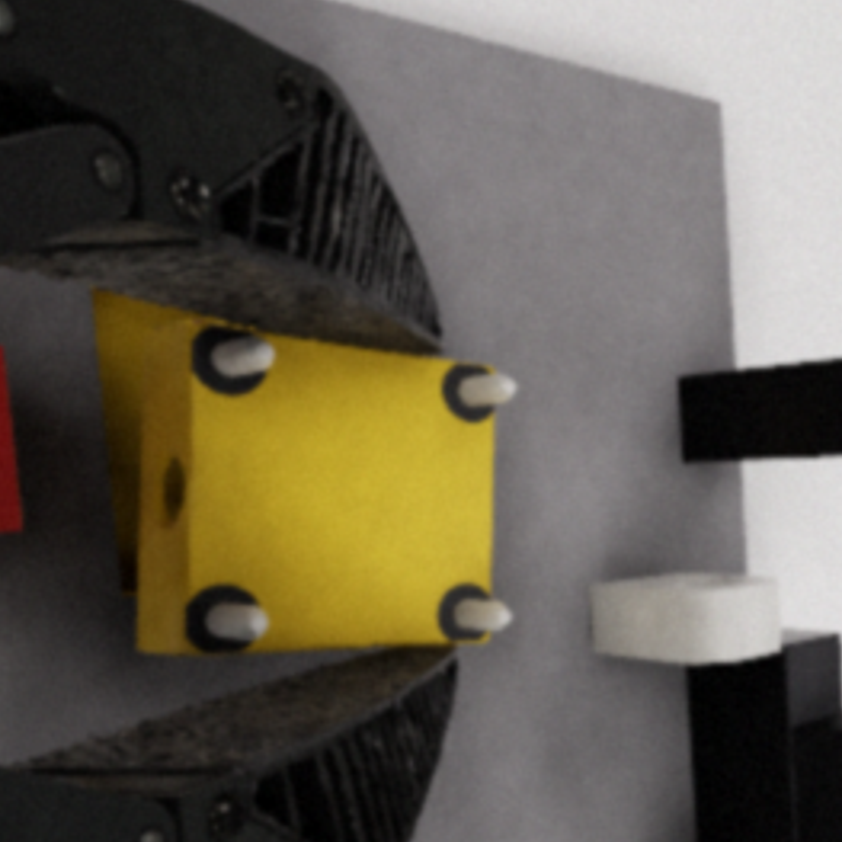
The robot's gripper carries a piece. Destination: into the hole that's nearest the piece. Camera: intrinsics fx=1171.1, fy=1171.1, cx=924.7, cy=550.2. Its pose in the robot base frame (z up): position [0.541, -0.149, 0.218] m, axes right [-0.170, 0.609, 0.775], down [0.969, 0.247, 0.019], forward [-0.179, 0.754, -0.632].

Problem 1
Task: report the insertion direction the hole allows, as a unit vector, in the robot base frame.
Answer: [0.00, 0.00, -1.00]
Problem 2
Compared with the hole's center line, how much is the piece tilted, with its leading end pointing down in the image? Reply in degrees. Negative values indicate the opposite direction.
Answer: +1
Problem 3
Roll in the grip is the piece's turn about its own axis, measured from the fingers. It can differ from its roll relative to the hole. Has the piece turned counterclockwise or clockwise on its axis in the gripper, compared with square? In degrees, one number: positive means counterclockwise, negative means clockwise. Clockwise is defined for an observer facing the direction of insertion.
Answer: -4
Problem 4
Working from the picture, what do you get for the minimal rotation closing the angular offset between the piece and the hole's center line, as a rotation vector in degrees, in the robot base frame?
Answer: [0, 1, 0]
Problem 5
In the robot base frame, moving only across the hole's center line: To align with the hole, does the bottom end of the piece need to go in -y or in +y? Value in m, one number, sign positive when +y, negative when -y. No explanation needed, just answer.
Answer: -0.0030
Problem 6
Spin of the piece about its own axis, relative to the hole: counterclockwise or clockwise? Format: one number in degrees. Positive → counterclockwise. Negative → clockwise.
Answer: -6
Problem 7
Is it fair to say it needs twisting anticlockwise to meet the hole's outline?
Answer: Yes
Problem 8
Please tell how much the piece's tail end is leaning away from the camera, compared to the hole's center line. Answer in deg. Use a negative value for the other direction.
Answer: +1
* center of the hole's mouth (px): (274, 438)
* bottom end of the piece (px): (300, 499)
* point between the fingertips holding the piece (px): (432, 500)
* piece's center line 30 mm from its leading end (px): (393, 495)
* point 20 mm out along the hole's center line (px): (329, 433)
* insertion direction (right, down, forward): [-0.77, -0.02, 0.63]
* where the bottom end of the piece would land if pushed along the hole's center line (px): (277, 499)
